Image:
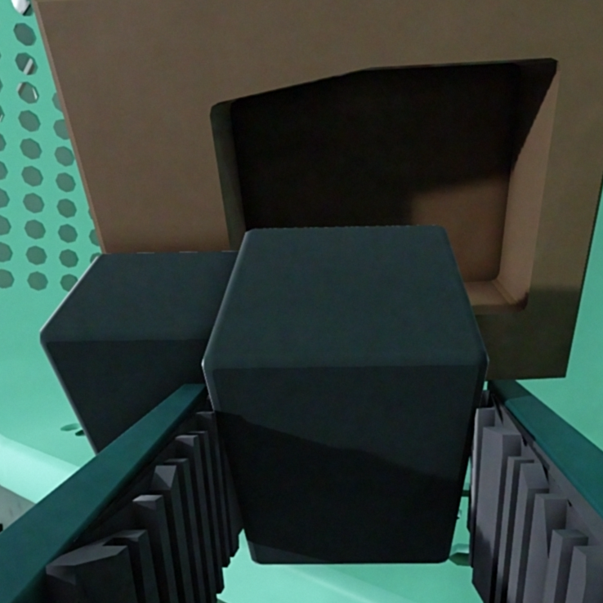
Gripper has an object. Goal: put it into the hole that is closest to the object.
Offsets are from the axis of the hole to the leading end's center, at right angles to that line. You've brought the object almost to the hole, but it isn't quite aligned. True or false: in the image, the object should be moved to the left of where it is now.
False

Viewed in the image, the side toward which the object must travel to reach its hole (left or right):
Right

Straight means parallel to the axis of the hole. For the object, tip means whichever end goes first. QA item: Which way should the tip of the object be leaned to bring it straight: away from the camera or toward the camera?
The tip should be leaned 10.7° away from the camera.

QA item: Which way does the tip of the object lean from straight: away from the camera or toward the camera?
The tip leans 10.7° toward the camera.

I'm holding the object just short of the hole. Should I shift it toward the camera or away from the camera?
I should shift it toward the camera.

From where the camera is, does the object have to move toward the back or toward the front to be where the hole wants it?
front

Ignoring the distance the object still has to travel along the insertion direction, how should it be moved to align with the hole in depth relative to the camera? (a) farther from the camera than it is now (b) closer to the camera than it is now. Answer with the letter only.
b
